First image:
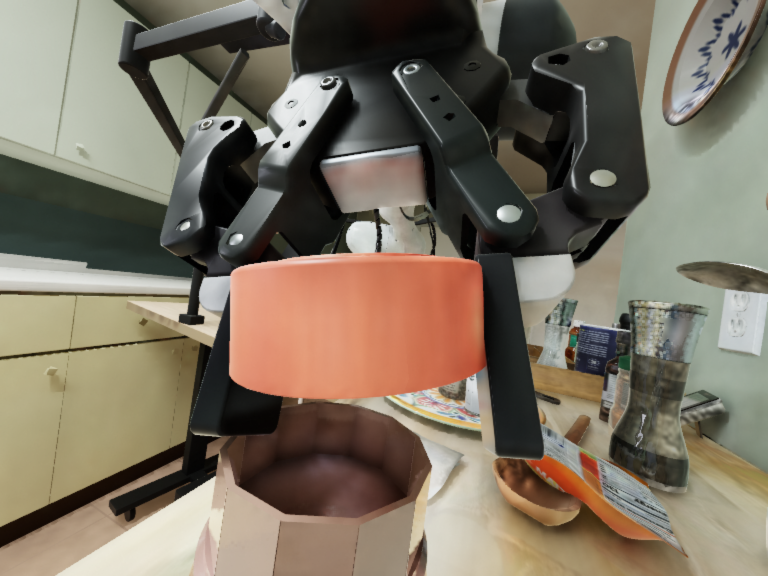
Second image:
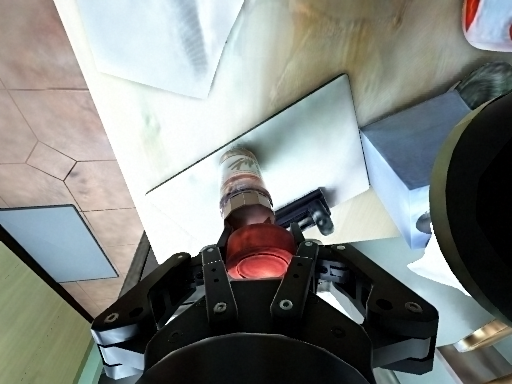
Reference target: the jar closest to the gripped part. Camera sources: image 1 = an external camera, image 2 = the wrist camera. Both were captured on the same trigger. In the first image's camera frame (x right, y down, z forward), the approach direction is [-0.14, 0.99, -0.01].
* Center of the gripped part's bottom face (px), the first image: (363, 353)
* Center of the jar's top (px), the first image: (332, 442)
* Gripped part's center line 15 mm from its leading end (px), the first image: (361, 289)
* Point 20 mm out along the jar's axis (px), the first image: (343, 362)
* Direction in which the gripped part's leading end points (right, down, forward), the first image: [0.04, 1.00, -0.01]
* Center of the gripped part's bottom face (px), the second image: (261, 245)
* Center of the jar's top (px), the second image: (250, 224)
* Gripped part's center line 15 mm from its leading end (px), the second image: (261, 262)
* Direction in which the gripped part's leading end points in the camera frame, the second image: [-0.01, -0.63, 0.78]
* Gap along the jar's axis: 24 mm
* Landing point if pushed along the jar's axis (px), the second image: (256, 225)
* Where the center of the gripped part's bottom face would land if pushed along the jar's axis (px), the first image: (349, 453)
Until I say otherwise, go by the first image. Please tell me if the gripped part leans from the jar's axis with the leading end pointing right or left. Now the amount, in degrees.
10° right
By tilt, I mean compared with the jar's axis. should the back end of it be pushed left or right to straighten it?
right
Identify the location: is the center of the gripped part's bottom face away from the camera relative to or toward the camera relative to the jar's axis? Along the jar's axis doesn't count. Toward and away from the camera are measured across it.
Toward
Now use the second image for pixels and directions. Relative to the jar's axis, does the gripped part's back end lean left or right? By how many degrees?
10° left
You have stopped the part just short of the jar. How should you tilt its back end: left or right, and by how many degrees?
Right, 10°
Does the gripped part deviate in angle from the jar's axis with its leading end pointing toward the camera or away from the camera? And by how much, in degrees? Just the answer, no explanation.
2° toward
